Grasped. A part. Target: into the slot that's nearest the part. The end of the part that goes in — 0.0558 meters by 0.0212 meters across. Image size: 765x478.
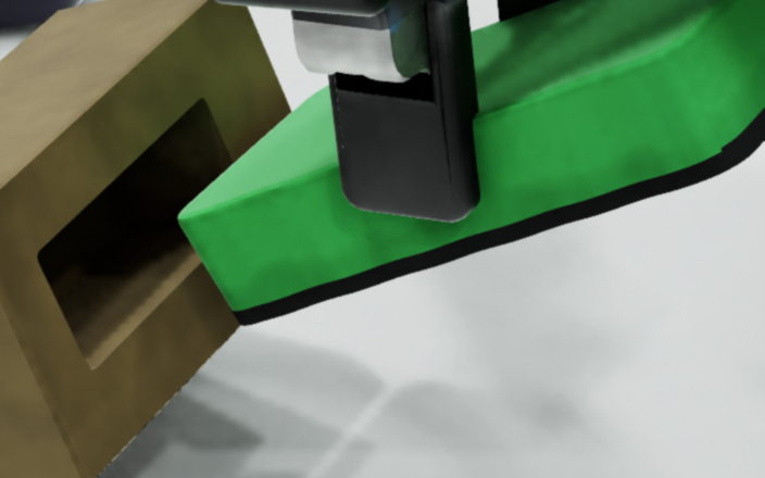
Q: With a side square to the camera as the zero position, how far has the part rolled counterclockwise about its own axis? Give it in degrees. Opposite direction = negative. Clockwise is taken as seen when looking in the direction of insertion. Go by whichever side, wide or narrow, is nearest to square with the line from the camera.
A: 15

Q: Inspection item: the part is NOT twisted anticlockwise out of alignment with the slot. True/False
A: True

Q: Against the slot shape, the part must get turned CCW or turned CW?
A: CCW

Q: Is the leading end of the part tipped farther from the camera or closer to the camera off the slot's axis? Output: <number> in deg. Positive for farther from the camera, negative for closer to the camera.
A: 3

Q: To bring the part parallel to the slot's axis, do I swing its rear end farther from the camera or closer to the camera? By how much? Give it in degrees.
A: 3° farther

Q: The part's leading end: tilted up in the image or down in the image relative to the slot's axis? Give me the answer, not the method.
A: Down

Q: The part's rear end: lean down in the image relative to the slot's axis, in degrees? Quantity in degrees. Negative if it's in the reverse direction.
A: -7

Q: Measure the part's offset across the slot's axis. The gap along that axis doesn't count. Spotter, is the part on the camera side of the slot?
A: No

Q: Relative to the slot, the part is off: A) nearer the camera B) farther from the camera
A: B

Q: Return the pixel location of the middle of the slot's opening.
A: (148, 231)

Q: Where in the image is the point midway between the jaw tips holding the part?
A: (500, 144)

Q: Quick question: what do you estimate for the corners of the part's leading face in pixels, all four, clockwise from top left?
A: (169, 217), (311, 91), (368, 197), (229, 329)

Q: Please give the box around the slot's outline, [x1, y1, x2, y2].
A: [35, 94, 253, 374]

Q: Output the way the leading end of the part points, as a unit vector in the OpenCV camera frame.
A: [-0.74, 0.25, 0.63]

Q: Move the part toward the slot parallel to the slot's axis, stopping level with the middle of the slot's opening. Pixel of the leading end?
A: (236, 214)
